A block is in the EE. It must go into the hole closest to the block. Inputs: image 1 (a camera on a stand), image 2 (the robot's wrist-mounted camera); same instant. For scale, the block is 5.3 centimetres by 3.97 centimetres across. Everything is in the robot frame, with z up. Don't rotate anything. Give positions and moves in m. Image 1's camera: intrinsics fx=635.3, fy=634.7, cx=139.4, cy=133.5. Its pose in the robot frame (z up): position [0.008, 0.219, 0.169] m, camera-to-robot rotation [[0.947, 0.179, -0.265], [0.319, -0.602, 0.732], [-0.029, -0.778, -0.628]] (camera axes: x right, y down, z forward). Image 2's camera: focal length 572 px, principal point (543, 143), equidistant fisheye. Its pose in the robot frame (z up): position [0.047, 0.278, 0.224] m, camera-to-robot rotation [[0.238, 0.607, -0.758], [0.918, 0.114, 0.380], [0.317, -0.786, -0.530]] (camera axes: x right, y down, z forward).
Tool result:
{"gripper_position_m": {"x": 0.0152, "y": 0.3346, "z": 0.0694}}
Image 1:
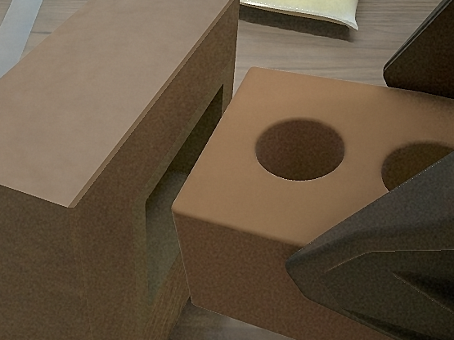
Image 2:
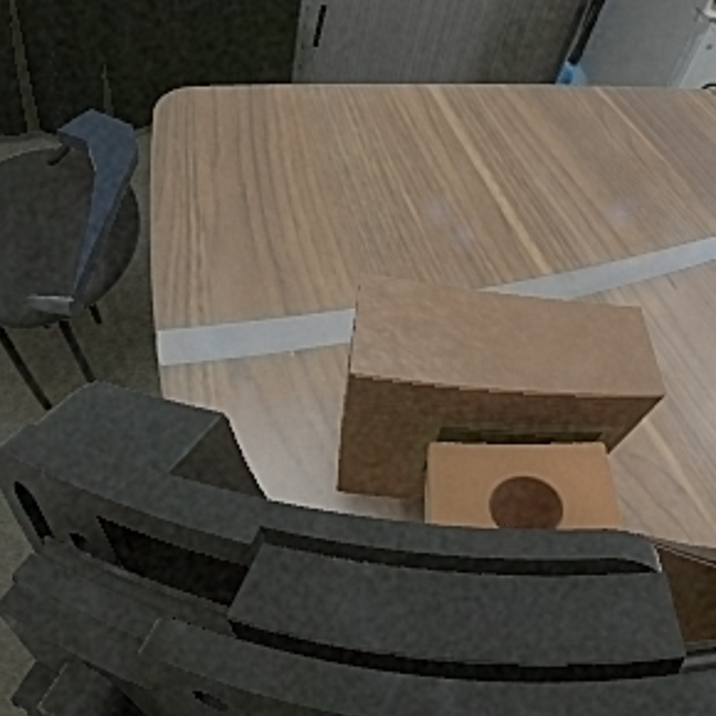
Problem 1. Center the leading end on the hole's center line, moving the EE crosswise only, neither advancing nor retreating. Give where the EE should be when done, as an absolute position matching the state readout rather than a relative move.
{"x": 0.0156, "y": 0.3382, "z": 0.0588}
